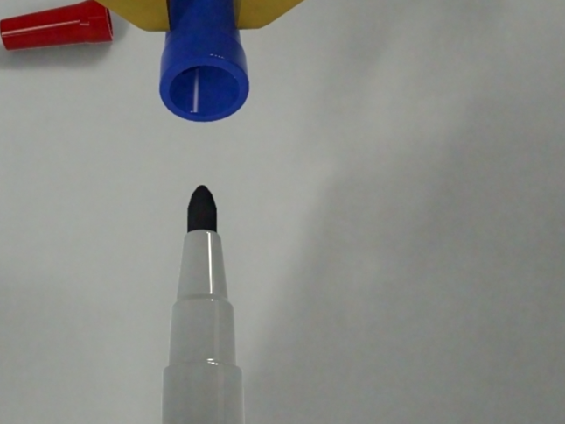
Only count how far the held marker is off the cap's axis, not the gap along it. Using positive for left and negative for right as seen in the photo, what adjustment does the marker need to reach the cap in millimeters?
-0.8 mm

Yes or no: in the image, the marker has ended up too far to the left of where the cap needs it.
Yes

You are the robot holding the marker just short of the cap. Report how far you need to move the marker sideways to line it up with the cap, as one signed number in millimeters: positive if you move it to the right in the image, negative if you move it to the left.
+0.8 mm

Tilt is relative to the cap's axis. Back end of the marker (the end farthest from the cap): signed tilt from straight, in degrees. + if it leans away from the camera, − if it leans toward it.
9°

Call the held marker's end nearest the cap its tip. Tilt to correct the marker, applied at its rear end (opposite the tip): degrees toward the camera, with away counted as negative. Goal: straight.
9°

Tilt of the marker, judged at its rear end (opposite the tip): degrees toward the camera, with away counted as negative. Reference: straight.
-9°

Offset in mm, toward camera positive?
-8.2 mm

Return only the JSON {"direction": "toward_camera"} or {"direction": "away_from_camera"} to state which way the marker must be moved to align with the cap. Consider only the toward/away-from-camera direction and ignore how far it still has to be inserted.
{"direction": "toward_camera"}

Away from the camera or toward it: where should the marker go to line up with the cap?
Toward it
